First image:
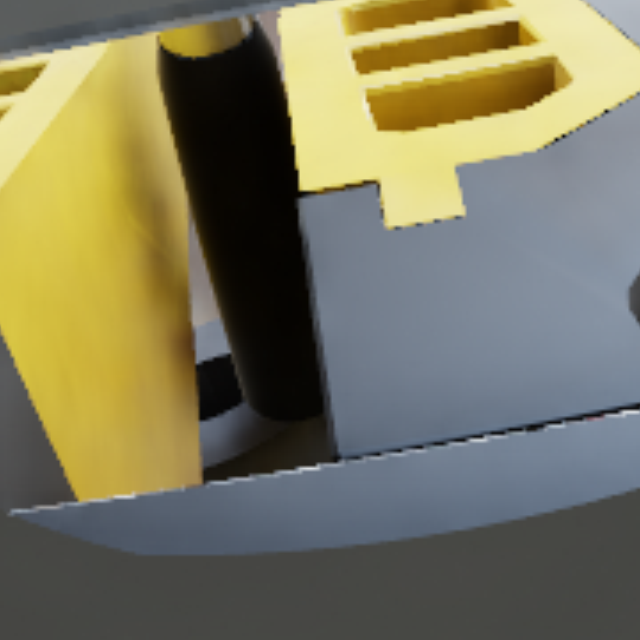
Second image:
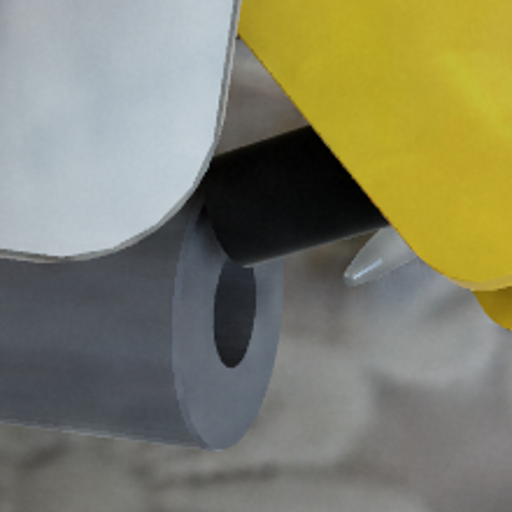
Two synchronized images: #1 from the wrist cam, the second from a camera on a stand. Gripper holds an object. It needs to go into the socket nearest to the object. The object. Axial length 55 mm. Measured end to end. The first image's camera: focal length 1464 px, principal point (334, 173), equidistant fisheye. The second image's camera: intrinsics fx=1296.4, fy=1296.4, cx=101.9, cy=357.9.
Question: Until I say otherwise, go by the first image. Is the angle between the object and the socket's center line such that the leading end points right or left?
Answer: Left
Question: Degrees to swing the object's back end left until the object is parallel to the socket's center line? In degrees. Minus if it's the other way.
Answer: 6
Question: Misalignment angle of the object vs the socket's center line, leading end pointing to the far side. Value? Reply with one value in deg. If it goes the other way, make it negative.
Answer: 18
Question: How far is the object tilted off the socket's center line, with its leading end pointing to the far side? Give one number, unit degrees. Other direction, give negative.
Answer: 18
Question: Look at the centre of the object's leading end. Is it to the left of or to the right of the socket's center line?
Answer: Right
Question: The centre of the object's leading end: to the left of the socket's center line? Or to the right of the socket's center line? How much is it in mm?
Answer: 7.8 mm right
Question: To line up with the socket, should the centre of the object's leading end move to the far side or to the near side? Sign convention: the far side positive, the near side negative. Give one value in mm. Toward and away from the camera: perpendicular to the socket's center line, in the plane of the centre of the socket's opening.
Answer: 9.3
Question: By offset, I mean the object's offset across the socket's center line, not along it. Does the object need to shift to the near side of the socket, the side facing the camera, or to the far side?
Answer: far
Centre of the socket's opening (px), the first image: (209, 388)
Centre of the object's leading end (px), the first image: (295, 379)
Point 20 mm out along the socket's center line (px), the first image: (129, 217)
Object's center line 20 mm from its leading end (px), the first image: (253, 219)
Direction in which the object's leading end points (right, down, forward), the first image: [0.15, 0.76, 0.63]
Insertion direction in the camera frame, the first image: [0.34, 0.86, 0.38]
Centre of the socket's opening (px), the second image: (236, 308)
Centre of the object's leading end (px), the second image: (234, 211)
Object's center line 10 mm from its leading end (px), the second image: (333, 180)
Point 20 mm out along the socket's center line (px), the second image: (440, 324)
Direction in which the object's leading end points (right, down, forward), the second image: [-0.81, 0.21, 0.54]
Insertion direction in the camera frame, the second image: [-0.89, -0.09, 0.45]
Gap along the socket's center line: 2.2 mm
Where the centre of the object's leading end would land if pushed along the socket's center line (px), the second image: (211, 210)
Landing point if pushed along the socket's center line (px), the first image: (303, 397)
